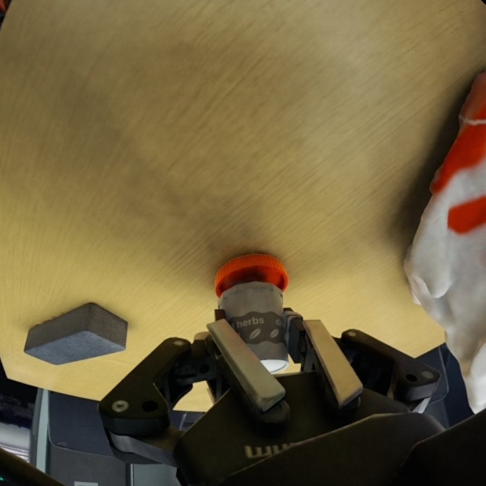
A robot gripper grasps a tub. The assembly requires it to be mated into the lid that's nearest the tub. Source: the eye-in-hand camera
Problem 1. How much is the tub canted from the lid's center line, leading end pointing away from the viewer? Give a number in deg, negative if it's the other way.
0
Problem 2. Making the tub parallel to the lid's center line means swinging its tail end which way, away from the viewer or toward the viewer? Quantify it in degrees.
0°
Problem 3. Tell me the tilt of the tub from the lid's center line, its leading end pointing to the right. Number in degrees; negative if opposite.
1
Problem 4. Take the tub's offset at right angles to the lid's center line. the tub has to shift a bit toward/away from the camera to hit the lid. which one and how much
toward, 2.9 mm
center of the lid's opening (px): (252, 288)
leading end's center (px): (250, 300)
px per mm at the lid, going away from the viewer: 0.8
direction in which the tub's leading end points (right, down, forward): [-0.04, -0.79, 0.61]
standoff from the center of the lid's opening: 7.6 mm
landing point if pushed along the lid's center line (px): (248, 291)
